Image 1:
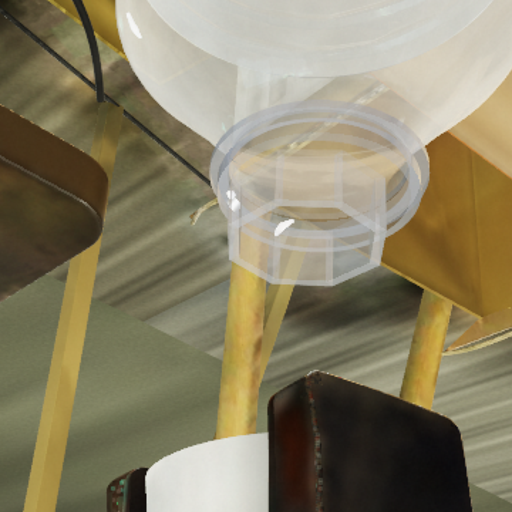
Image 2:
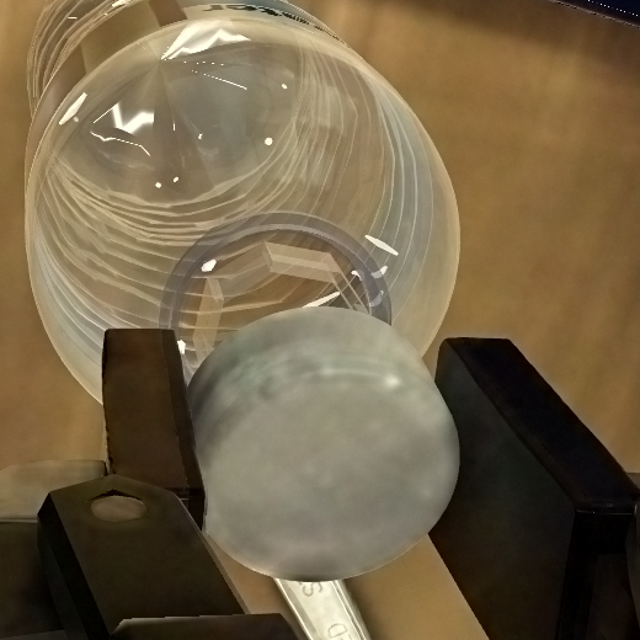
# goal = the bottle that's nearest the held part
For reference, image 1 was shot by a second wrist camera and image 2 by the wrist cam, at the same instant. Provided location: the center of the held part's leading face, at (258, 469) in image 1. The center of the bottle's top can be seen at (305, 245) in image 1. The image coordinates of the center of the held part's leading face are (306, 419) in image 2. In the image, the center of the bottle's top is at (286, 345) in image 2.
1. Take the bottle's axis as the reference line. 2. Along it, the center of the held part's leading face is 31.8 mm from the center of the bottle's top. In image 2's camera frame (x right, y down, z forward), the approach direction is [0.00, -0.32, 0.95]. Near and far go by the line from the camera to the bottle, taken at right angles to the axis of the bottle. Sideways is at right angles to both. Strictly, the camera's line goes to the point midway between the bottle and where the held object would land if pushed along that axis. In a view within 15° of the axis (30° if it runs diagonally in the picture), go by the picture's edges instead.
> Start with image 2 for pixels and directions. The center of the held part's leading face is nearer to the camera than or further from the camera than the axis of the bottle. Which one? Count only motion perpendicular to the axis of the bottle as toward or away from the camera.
Nearer

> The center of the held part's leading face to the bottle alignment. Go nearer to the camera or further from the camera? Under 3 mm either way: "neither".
Further
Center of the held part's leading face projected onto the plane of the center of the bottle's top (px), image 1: (269, 243)
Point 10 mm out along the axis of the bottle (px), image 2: (298, 376)
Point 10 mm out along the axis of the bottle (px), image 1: (303, 311)
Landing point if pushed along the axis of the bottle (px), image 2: (267, 313)
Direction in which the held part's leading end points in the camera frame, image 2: [-0.03, -0.49, 0.87]

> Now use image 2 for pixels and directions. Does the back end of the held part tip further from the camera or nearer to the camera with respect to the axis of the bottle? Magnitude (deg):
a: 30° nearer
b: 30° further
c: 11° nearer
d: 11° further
d
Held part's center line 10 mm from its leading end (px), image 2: (323, 477)
